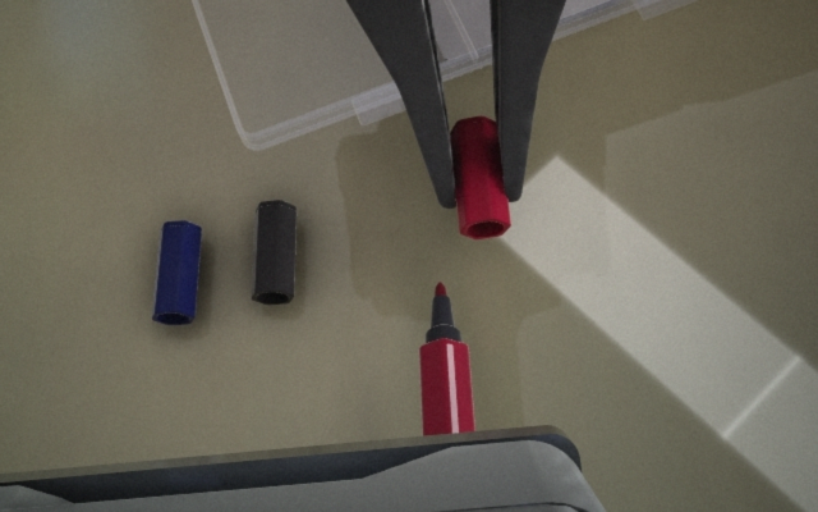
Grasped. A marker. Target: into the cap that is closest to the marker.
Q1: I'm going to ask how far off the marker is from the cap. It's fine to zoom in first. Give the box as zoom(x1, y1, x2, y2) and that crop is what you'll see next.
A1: zoom(340, 170, 620, 450)
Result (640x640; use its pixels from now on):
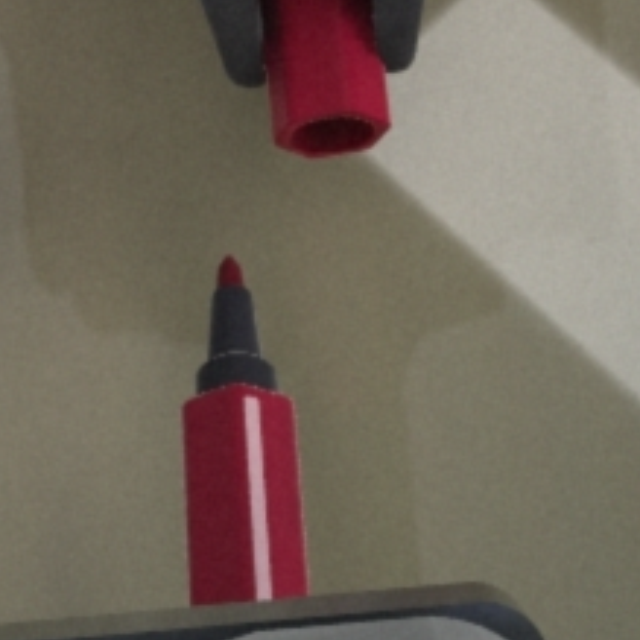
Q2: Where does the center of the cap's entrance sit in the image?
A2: [332, 136]
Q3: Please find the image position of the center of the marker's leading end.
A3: [228, 255]
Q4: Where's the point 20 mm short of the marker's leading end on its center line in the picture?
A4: [239, 439]
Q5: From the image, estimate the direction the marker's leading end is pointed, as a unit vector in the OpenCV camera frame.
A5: [-0.03, -0.79, 0.62]
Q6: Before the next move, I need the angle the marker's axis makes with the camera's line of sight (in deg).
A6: 53.4
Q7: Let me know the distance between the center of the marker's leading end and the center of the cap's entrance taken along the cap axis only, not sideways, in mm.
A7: 13.0
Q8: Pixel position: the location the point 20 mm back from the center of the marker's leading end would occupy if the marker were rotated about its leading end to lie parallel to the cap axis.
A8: [246, 463]
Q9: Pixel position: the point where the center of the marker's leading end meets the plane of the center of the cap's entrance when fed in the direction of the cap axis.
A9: [217, 129]
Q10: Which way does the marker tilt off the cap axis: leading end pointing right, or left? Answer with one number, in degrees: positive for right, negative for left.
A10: 0.7
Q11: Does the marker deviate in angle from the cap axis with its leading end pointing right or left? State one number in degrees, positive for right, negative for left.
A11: 0.7
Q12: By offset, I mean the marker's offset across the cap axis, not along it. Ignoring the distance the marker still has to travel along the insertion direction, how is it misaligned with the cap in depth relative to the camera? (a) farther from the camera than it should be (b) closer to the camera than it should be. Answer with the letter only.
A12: b
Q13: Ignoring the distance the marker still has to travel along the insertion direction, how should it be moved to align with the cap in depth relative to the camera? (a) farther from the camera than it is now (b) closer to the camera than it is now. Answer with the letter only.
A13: a
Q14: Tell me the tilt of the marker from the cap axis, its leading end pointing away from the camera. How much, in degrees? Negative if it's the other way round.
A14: 15.8
